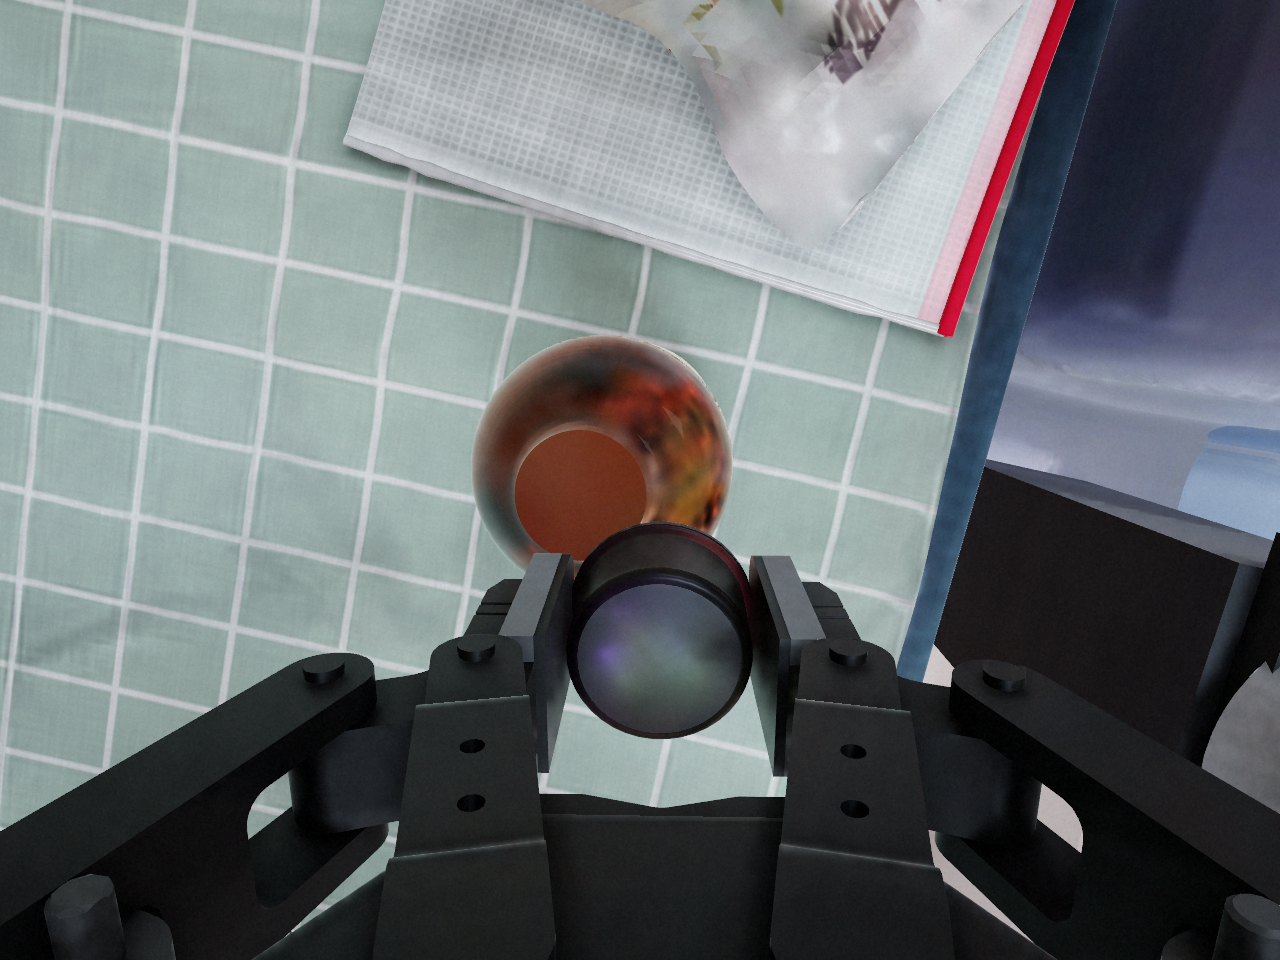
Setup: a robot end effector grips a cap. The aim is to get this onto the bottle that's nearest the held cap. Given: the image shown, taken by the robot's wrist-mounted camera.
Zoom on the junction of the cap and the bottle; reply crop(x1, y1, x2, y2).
crop(440, 260, 990, 810)
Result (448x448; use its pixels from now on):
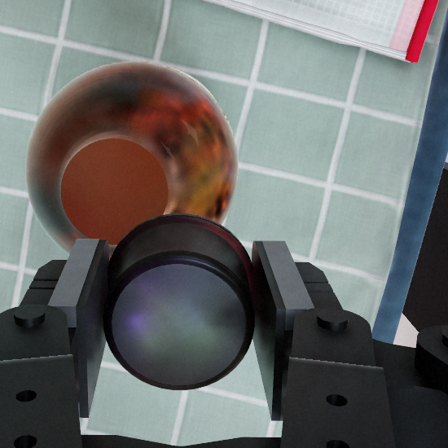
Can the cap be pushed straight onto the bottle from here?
Not yet. Tilt the cap's tail end 6.9 degrees up in the image, pivoting on its leading end. Shift the cap 16.5 mm left and 18.4 mm up in the image. Then slide it straight on.
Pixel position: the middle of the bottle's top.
(114,192)
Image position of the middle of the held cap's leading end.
(180,283)
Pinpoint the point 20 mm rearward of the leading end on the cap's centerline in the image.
(178,324)
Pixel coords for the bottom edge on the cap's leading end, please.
(180,350)
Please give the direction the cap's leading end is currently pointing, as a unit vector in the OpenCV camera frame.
[0.04, -0.26, 0.96]
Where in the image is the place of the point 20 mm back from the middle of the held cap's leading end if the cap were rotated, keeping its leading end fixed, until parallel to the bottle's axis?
(177,312)
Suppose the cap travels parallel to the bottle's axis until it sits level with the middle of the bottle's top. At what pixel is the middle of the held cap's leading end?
(182,266)
